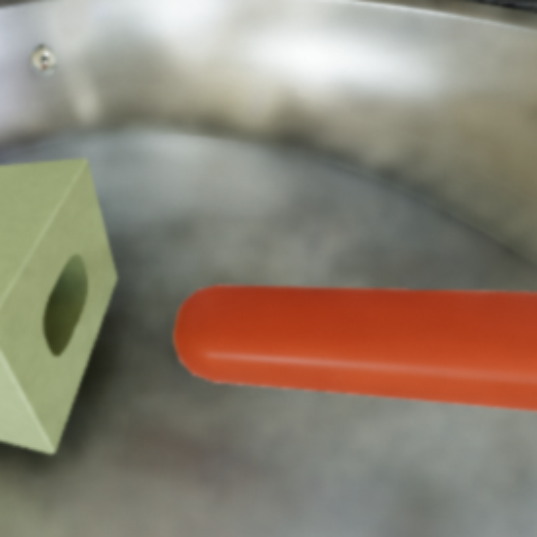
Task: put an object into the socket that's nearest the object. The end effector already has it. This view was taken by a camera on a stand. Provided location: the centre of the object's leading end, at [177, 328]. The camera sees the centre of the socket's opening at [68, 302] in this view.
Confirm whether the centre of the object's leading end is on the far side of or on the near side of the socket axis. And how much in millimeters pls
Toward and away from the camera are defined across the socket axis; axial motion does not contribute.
1 mm to the near side

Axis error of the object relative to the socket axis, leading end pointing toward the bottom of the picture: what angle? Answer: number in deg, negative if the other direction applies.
2

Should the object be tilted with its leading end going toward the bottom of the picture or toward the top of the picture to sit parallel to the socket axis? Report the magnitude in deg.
2 degrees up

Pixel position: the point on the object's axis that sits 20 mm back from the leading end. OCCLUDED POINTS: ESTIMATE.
[322, 336]

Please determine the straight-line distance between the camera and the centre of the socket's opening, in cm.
8.1 cm

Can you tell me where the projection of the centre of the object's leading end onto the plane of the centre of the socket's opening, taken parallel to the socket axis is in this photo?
[63, 317]
